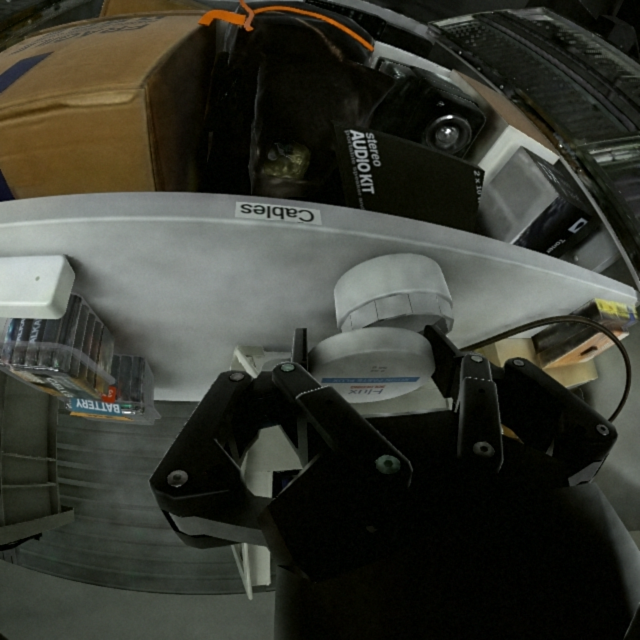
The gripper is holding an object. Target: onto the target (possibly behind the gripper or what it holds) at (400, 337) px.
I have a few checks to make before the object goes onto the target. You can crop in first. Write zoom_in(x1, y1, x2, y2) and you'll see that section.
zoom_in(260, 160, 560, 460)
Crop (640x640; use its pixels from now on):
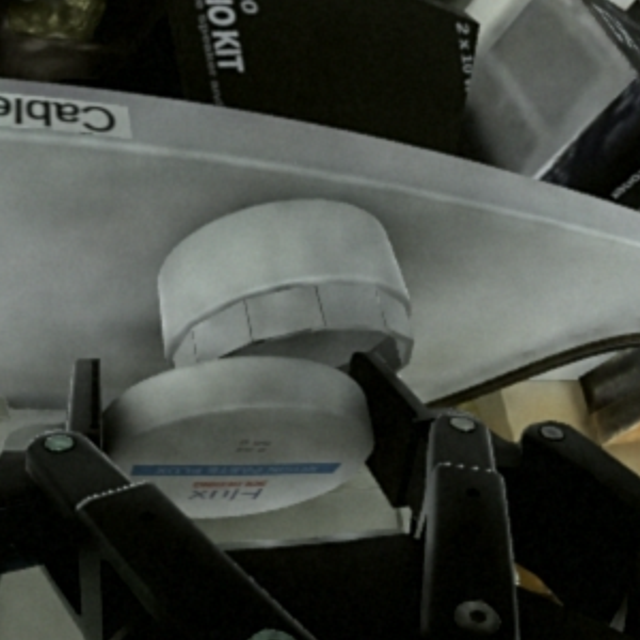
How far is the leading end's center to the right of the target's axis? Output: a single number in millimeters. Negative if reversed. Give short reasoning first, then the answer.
Leading end at (231, 424), target at (299, 378)
Gap along the axis ≈ 7.8 mm
Pushed straight on, it lands at (226, 394)
Its miss has a component of 74.2 px left
Scale that way ≈ 4.19 px/mm
Offset = 74.2 / 4.19 = 17.7 mm
=> -17.7
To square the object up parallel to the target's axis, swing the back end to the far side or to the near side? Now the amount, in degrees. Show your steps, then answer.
If it were straight, the object would be seen about 74° from end-on
It's seen about 64° from end-on
Its back end leans 74 - 64 = 10° to the near side, so its leading end points to the far side
=> 10° to the far side
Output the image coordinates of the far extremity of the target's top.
(300, 413)
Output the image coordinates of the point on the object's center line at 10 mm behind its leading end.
(236, 463)
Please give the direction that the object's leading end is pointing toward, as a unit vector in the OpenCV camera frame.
[-0.04, -0.83, 0.55]
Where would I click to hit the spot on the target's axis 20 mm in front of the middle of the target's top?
(315, 459)
